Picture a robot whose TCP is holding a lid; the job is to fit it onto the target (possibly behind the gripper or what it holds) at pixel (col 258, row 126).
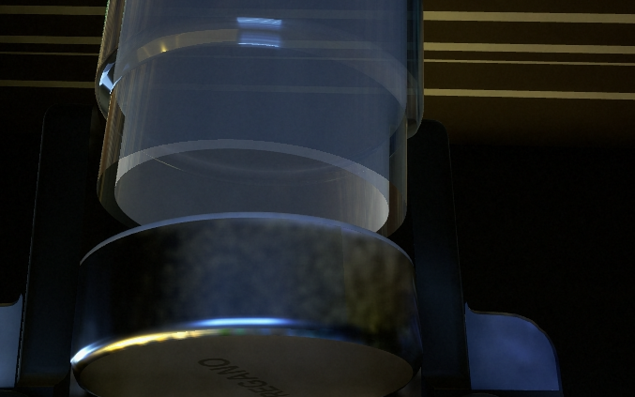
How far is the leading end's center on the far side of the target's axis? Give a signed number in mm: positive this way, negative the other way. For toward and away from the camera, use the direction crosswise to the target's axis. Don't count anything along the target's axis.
8.2
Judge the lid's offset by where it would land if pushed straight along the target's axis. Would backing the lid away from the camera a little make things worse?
Yes
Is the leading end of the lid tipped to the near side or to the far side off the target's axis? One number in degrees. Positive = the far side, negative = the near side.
3
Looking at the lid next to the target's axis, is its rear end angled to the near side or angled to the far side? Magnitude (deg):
3° to the near side
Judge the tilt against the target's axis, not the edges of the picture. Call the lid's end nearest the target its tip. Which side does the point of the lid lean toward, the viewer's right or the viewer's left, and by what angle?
The viewer's left, 4°
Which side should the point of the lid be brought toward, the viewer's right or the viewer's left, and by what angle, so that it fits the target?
The viewer's right, 4°
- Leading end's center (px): [247, 280]
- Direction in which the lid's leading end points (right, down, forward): [-0.03, -0.91, 0.42]
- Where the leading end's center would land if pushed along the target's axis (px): [256, 153]
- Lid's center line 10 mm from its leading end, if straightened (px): [241, 354]
